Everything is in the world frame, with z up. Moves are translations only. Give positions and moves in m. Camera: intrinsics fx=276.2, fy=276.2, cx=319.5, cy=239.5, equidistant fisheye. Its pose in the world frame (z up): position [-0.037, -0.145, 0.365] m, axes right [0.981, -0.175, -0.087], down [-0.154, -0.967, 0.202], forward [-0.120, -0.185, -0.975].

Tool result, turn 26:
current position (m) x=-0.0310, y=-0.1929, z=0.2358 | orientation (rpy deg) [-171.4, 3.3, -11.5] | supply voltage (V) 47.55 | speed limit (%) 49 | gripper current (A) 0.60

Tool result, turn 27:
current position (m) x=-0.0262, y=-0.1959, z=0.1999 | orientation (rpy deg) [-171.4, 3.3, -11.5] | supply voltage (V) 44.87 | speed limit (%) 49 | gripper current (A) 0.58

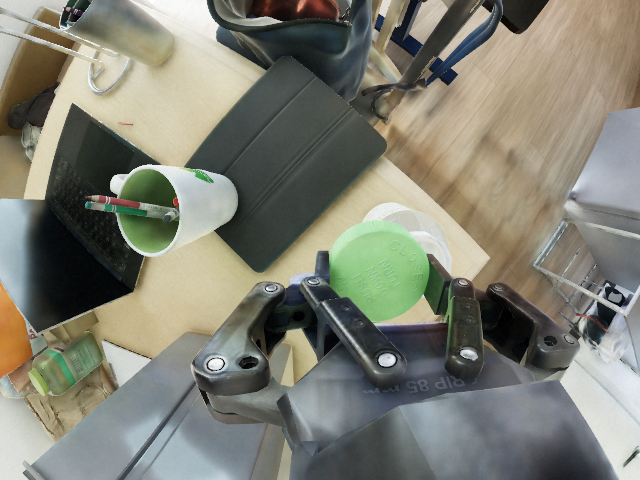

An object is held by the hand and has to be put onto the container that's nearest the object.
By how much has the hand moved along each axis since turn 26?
x=0.0048, y=-0.0030, z=-0.0359
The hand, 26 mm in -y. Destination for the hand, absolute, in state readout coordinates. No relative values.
x=-0.0262, y=-0.2219, z=0.1999
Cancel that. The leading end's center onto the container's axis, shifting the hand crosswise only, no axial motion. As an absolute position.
x=0.0119, y=-0.2156, z=0.1999
